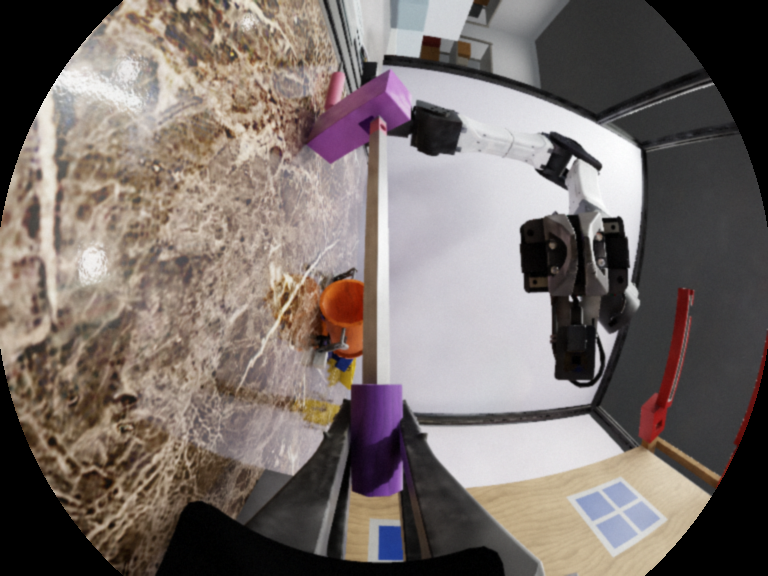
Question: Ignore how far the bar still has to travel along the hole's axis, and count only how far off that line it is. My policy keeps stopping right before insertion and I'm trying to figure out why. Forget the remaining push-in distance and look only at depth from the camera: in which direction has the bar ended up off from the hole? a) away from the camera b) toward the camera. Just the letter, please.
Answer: b
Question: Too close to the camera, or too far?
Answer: Too close.
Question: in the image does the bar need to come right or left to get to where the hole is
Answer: left
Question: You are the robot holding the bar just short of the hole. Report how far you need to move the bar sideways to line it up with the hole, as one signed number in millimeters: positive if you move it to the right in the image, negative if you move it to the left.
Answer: -3.7 mm
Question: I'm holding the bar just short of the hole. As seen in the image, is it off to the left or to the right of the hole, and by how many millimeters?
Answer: To the right, 3.7 mm
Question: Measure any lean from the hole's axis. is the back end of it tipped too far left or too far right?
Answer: right
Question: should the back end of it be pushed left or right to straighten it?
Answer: left
